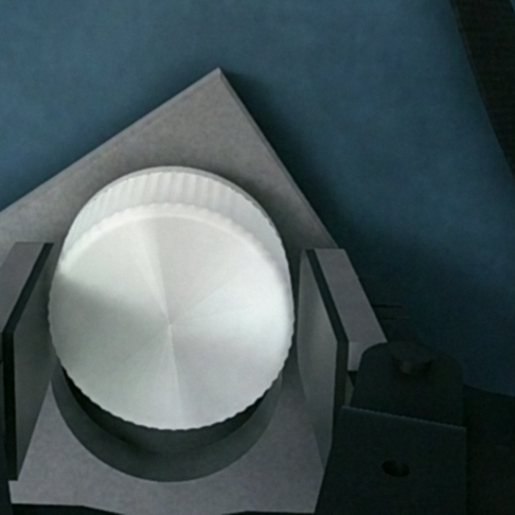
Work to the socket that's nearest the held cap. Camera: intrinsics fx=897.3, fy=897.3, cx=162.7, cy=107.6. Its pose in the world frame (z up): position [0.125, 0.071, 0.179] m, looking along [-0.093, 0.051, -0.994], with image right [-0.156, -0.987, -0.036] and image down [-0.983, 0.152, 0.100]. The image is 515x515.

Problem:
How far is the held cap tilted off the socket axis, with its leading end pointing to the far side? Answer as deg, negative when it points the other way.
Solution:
-9
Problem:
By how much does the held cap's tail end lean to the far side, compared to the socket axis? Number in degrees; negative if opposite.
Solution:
9
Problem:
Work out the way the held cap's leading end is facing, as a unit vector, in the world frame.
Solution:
[0.15, -0.03, -0.99]
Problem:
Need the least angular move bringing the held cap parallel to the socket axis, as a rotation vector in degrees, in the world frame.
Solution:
[2, 8, 0]
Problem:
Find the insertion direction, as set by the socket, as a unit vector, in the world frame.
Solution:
[0.00, 0.00, -1.00]
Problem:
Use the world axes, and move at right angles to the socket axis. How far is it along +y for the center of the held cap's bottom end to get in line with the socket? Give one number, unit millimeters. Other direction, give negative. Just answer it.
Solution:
5.0
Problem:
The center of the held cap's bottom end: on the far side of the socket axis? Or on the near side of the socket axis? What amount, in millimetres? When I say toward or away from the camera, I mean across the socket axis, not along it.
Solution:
20.2 mm to the near side
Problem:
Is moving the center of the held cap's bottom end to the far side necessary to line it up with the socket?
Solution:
Yes
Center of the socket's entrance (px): (165, 370)
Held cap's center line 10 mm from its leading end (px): (172, 299)
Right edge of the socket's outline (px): (283, 381)
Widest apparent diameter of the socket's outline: 234 px
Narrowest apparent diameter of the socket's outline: 224 px
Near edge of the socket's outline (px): (175, 255)
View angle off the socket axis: 22°
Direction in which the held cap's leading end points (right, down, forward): [0.04, -0.25, 0.97]
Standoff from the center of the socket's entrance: 5.2 mm
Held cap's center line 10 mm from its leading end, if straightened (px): (172, 290)
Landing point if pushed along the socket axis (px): (175, 266)
